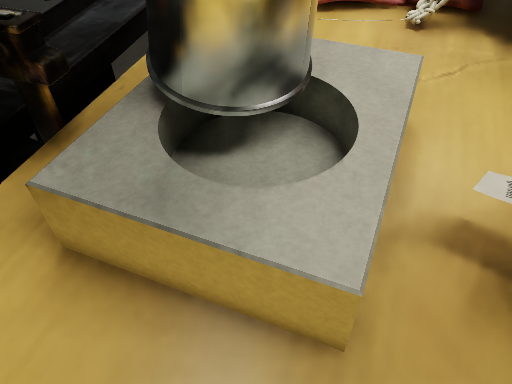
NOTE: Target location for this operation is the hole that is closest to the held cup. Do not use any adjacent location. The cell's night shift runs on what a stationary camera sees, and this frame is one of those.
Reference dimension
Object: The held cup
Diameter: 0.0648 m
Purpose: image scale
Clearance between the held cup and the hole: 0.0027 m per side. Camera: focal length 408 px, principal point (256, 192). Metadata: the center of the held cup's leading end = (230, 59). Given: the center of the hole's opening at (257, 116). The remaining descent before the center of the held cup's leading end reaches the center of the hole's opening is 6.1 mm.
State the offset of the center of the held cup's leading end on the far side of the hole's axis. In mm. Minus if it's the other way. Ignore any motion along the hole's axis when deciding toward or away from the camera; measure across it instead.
30.9
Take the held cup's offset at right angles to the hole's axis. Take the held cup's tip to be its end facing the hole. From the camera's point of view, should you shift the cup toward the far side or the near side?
The near side
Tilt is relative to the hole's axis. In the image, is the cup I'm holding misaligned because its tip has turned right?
No
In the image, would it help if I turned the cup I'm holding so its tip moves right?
Yes
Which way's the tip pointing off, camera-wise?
Away from the camera.
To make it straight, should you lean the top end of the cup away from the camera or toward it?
away
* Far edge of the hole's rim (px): (253, 67)
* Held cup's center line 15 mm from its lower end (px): (231, 24)
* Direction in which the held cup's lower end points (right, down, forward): [-0.08, 0.59, 0.80]
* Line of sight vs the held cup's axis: 54 degrees
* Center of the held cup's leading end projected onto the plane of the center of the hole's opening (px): (231, 73)
